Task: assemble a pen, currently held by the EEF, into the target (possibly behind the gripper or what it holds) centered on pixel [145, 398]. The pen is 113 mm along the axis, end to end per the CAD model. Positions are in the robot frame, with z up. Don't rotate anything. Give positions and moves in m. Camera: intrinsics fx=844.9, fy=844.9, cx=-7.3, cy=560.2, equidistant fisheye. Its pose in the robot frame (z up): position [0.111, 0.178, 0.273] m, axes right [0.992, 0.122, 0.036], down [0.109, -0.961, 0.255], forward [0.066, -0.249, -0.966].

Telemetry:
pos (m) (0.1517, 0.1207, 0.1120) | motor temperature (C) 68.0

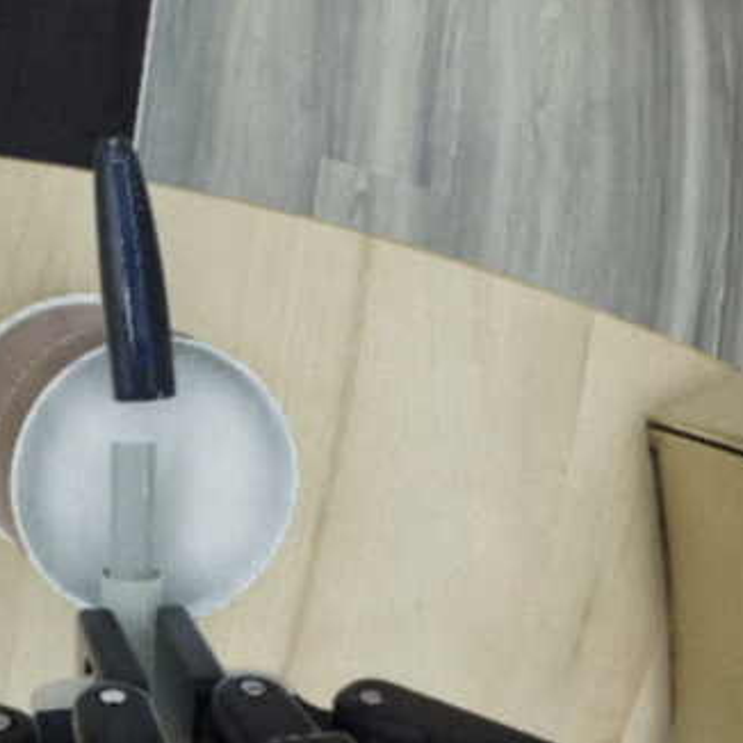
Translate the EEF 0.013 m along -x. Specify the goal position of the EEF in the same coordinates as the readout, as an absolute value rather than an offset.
(0.1387, 0.1207, 0.1120)
